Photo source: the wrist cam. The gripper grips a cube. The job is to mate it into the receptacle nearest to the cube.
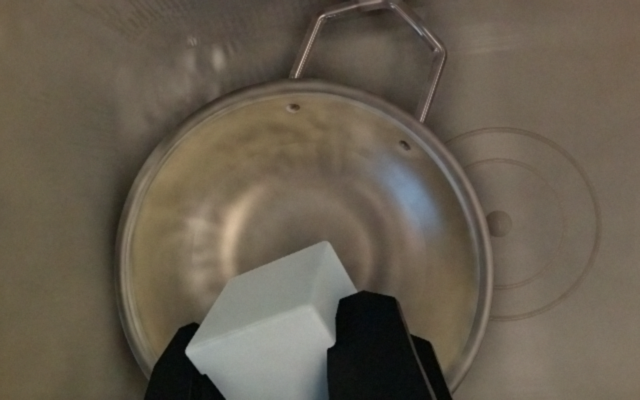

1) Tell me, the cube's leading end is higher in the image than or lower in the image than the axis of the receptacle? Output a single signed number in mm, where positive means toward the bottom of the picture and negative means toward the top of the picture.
+4.1
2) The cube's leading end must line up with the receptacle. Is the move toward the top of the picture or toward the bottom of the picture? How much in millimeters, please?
up, 4.1 mm
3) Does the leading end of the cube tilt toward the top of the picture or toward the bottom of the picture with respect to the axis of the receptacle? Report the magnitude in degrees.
up, 23°
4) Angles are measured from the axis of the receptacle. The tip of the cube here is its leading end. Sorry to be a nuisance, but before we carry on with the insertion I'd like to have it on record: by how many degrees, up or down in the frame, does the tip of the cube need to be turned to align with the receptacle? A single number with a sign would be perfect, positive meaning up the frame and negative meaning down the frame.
-23°
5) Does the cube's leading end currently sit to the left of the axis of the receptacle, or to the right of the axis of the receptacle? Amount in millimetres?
right, 5.6 mm
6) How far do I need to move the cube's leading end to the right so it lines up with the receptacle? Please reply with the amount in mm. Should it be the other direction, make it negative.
-5.6
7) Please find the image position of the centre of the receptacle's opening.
(292, 270)
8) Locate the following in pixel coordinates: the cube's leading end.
(303, 301)
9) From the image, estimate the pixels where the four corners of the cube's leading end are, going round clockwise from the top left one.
(228, 278), (326, 235), (379, 324), (282, 358)
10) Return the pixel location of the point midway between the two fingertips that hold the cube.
(296, 323)
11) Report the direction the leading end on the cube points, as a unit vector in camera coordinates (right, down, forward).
[0.13, -0.38, 0.92]
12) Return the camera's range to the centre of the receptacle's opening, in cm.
11.7 cm
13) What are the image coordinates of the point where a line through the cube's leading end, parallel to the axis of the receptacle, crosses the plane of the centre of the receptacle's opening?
(314, 286)
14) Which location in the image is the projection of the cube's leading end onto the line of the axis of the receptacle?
(278, 281)
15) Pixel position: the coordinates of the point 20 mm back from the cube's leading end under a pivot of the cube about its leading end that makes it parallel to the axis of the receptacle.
(285, 325)
